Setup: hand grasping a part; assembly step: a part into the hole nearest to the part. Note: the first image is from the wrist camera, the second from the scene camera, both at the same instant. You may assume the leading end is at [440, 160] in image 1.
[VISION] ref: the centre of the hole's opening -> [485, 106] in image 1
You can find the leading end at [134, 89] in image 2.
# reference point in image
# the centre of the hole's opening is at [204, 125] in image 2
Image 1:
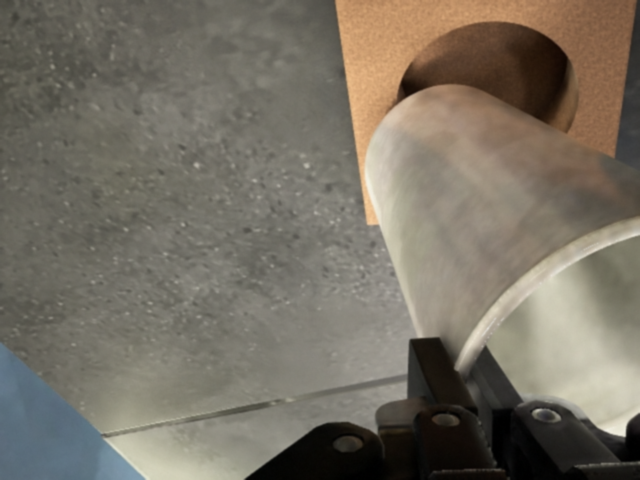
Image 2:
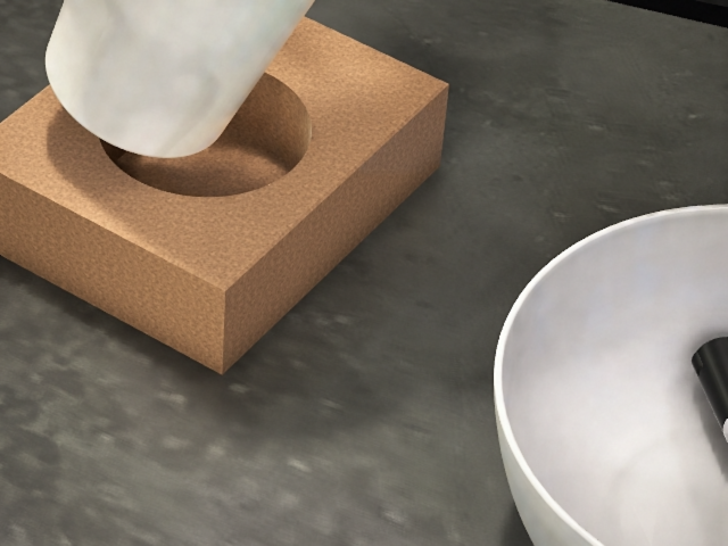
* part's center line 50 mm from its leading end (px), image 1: [483, 211]
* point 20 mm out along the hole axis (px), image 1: [487, 132]
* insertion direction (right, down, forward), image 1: [0.13, -0.65, 0.75]
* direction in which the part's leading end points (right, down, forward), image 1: [-0.16, -0.46, 0.87]
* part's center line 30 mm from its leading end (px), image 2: [167, 27]
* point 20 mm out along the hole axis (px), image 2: [206, 80]
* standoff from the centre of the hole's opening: 15.8 mm
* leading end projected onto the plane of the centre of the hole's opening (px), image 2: [134, 125]
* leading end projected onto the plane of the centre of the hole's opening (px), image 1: [440, 139]
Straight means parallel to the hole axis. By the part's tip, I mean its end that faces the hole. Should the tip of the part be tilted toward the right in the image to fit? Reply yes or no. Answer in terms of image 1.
yes
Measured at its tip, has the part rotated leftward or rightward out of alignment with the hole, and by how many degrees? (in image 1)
Leftward, 18°
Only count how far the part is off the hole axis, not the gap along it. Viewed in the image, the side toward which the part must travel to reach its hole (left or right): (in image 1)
Right
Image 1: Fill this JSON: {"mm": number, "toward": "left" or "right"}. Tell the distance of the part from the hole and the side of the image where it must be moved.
{"mm": 19.2, "toward": "right"}
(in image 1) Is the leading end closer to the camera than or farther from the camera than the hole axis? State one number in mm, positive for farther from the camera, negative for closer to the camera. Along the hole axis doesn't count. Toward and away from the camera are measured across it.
14.6
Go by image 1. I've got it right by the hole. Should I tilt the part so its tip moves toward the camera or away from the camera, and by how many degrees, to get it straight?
Tip toward the camera, 11°
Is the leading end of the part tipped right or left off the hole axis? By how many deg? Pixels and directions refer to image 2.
left, 21 degrees
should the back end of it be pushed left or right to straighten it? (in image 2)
left
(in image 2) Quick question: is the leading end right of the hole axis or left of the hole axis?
left
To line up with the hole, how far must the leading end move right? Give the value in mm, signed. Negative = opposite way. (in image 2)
24.1
